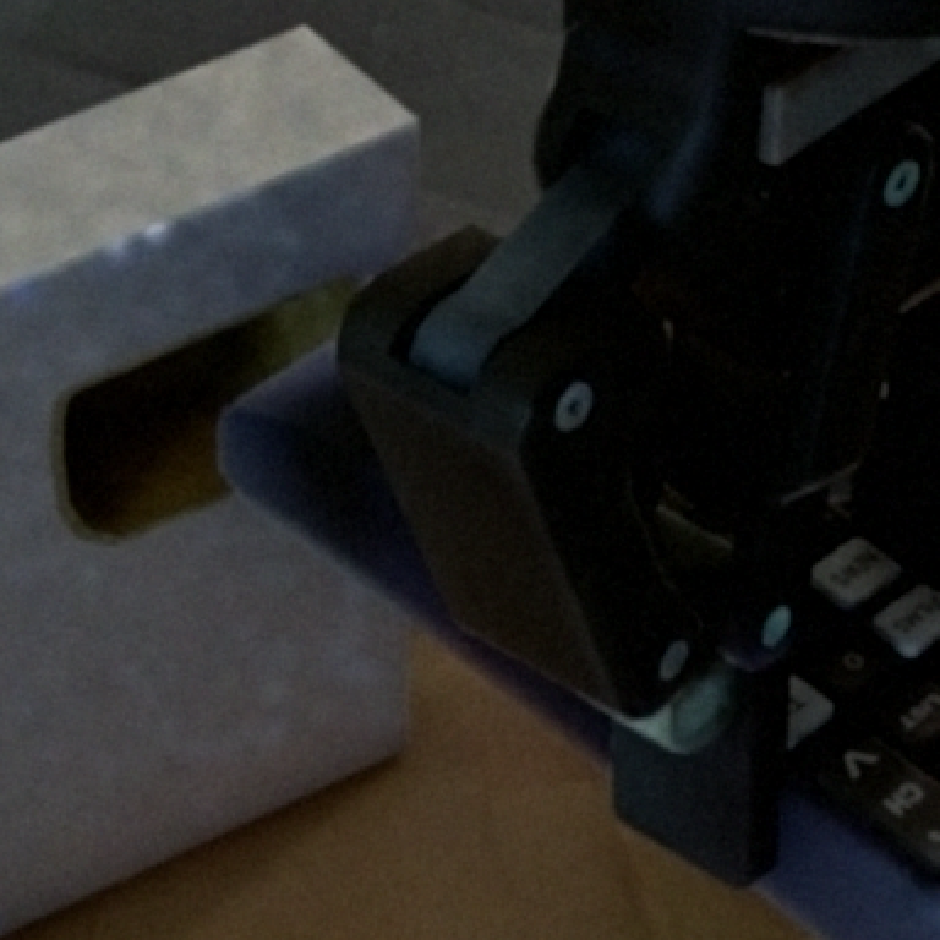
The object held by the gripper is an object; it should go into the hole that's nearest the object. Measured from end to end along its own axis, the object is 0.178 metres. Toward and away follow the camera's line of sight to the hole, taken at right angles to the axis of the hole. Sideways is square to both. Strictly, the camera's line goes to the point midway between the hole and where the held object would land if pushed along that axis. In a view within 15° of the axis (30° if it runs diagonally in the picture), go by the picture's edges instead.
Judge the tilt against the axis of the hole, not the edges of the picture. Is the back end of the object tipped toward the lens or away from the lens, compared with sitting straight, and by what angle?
Away from the lens, 13°

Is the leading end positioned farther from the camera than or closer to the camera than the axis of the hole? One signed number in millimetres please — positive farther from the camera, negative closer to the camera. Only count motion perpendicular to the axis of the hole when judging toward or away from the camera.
4.8

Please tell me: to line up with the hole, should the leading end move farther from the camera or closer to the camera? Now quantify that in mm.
closer, 4.8 mm

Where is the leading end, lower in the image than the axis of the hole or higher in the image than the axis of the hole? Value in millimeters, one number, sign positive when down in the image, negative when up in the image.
-15.7

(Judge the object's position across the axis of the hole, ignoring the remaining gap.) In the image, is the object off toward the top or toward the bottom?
Top
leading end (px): [321, 367]
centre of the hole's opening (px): [206, 419]
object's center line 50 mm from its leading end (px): [598, 574]
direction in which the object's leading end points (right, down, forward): [-0.68, -0.57, 0.47]
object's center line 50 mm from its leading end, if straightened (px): [542, 569]
